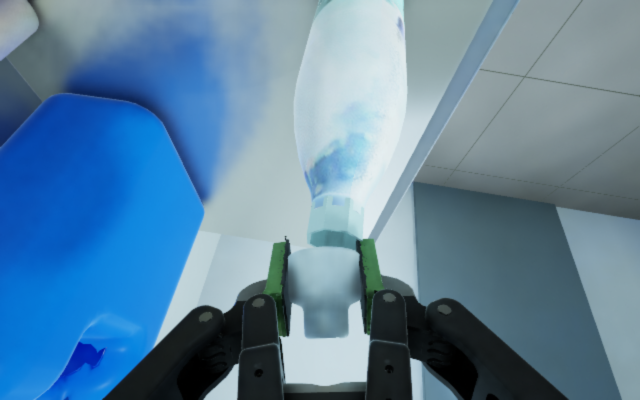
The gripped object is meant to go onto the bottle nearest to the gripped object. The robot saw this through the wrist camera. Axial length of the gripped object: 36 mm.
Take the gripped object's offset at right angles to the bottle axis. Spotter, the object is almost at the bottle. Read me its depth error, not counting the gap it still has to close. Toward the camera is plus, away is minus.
+3 mm

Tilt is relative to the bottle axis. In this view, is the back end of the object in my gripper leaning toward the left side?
No

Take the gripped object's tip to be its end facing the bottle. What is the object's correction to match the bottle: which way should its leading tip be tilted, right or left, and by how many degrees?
Right, 9 degrees

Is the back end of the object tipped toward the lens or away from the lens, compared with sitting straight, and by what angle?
Away from the lens, 8°

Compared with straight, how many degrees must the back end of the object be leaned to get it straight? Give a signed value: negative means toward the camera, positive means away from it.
-8°

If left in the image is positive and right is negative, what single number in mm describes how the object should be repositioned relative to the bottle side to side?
-4 mm

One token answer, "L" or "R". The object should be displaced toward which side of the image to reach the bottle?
R
